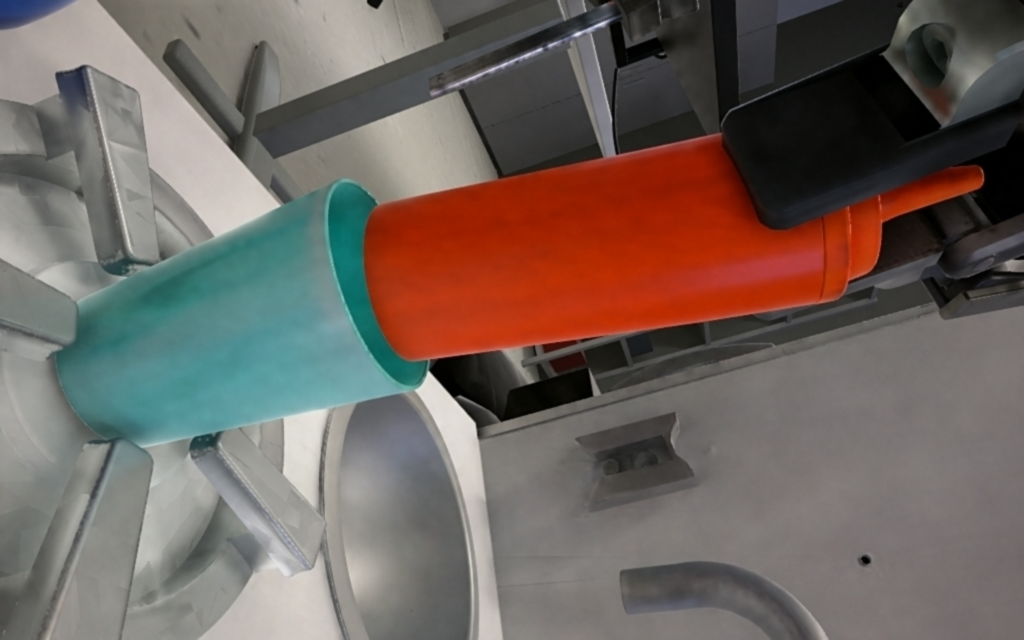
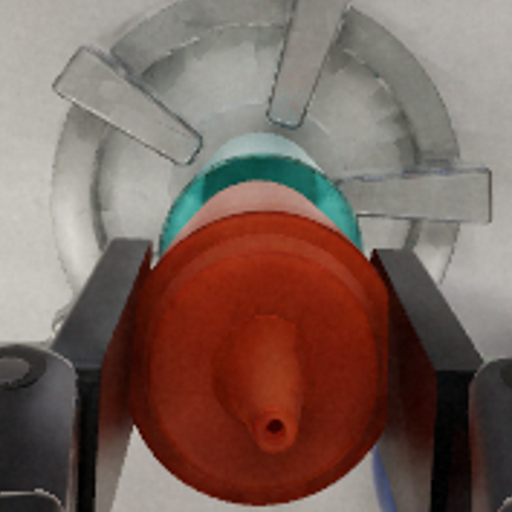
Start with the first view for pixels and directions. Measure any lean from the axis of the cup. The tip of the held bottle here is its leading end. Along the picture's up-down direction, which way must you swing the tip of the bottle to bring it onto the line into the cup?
Downward

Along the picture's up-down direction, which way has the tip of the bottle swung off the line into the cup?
Upward

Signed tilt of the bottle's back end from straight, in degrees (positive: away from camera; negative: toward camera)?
-4.7°

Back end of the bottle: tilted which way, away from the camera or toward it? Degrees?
Toward the camera, 4.7°

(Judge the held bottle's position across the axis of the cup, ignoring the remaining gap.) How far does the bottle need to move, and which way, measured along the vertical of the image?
0.7 mm toward the top

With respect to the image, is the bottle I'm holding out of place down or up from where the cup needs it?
down
